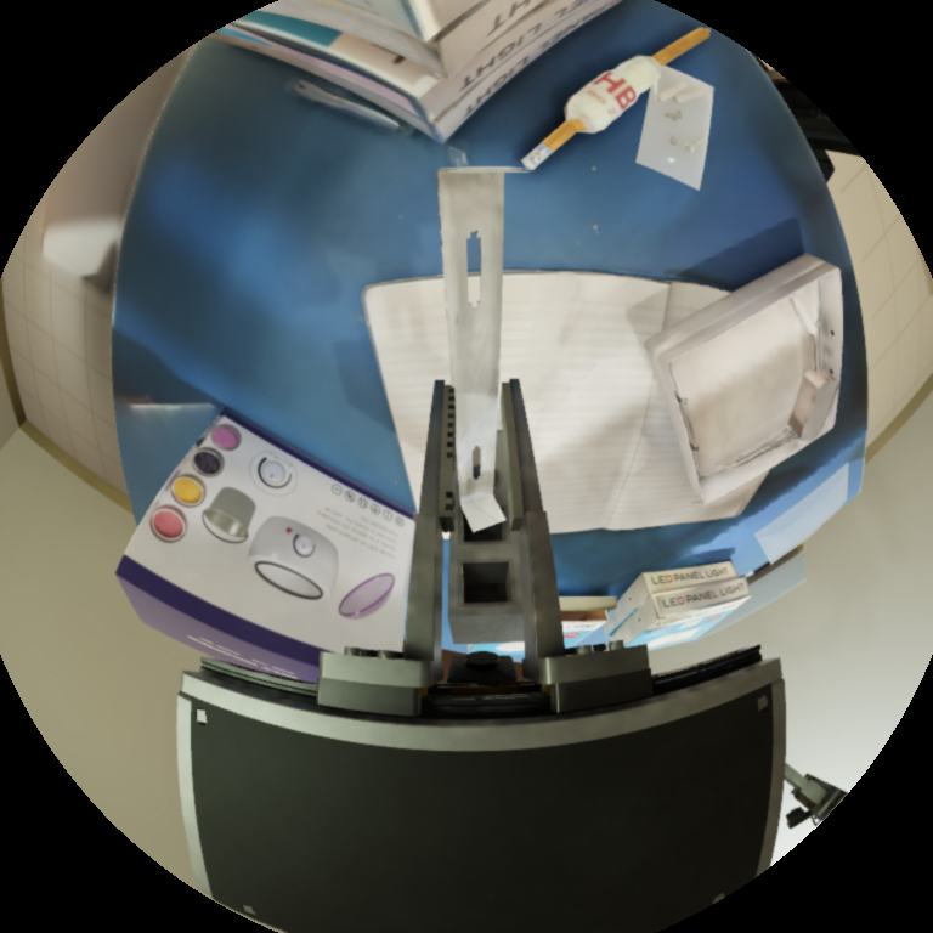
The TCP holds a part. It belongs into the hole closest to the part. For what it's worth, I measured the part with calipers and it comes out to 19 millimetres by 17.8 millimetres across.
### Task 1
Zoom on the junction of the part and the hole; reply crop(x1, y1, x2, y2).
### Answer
crop(400, 400, 570, 570)
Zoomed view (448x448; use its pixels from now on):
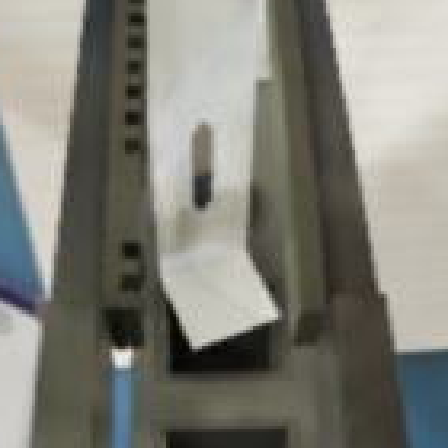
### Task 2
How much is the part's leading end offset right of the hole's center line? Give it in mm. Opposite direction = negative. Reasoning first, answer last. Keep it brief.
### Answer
Leading end at (219, 298), hole at (221, 328)
Gap along the axis ≈ 6.6 mm
Pushed straight in, it lands at (219, 317)
Its miss has a component of 2.1 px left
Scale that way ≈ 4.78 px/mm
Offset = 2.1 / 4.78 = 0.4 mm
Answer: -0.4
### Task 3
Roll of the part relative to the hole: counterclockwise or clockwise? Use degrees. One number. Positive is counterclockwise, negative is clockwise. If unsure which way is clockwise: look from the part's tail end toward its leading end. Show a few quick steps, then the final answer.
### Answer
Across its leading end, its midline runs from (176, 313) to (261, 282)
Matched to the hole, that would run from (173, 299) to (265, 296)
So it's rolled about 21° counterclockwise
Answer: 21
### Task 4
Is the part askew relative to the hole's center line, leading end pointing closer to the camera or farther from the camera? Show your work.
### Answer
If it were straight, the part would be seen about 38° from end-on
It's seen about 31° from end-on
Its tail end leans 38 - 31 = 7° closer to the camera, so its leading end points farther from the camera
Answer: Farther
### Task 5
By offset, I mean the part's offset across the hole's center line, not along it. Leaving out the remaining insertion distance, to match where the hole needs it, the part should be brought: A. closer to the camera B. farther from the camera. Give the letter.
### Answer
A
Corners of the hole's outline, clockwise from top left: (164, 287), (273, 284), (282, 370), (164, 374)
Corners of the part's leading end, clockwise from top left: (160, 279), (244, 250), (280, 317), (193, 349)
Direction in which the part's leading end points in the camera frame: [0.03, 0.62, 0.78]
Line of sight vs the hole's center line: 36 degrees
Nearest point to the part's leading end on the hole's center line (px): (221, 308)
